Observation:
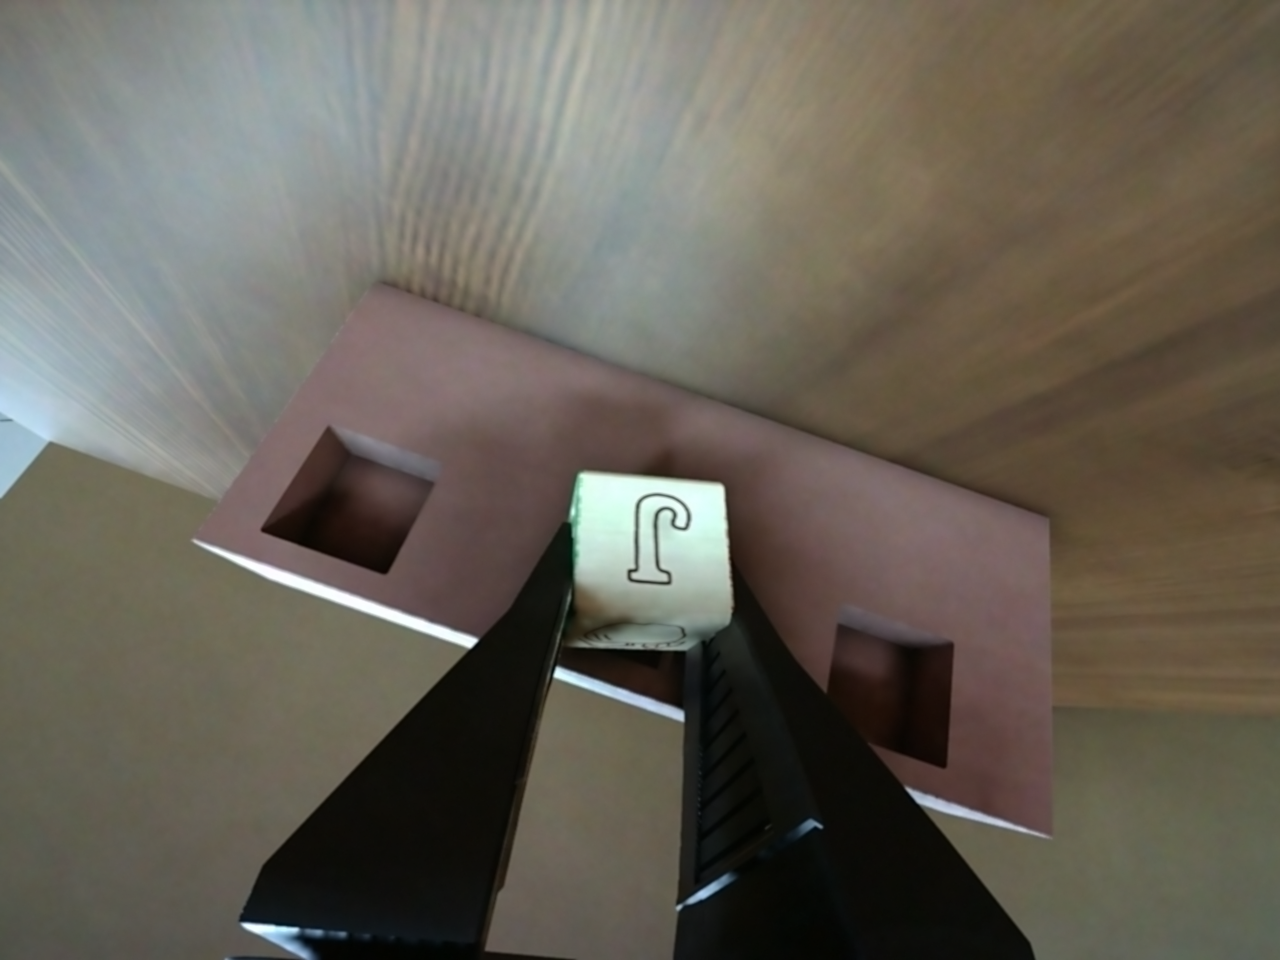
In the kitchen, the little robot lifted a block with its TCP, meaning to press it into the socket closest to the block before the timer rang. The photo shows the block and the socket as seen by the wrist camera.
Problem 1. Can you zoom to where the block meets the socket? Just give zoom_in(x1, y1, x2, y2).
zoom_in(450, 480, 740, 770)
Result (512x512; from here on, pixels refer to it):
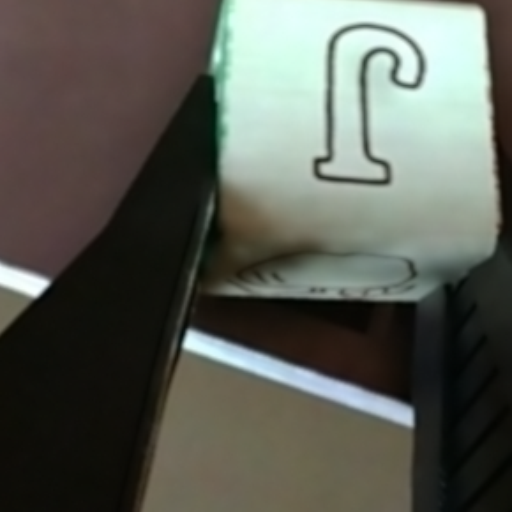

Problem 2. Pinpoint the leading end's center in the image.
(313, 186)

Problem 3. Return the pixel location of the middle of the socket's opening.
(309, 193)

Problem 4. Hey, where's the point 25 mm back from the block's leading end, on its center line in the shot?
(353, 123)

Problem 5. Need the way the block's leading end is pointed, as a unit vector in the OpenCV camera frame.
[-0.20, 0.45, 0.87]

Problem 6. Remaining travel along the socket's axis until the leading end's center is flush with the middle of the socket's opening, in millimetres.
Unclear when looking along the axis: probably 2 to 16 mm. A look from the side would help.

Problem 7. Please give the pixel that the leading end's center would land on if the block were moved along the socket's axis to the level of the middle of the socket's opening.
(310, 192)

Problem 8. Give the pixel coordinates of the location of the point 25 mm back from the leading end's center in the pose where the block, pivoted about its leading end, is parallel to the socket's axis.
(341, 137)

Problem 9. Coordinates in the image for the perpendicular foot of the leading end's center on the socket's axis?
(312, 186)

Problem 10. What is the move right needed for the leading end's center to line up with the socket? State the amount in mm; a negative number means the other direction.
-0.1

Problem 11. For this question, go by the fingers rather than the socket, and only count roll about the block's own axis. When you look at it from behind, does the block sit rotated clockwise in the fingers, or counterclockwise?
counterclockwise

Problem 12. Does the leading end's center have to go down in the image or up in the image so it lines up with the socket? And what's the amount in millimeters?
down, 0.1 mm

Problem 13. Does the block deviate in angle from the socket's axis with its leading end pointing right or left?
left

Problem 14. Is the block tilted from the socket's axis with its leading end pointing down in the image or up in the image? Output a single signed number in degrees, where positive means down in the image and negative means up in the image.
+4

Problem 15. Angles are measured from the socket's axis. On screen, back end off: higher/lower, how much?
Higher, 4°

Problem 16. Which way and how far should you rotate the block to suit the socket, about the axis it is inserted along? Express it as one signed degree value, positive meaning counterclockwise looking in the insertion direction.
-17°

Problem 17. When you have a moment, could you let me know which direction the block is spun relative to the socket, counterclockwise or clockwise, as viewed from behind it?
Counterclockwise
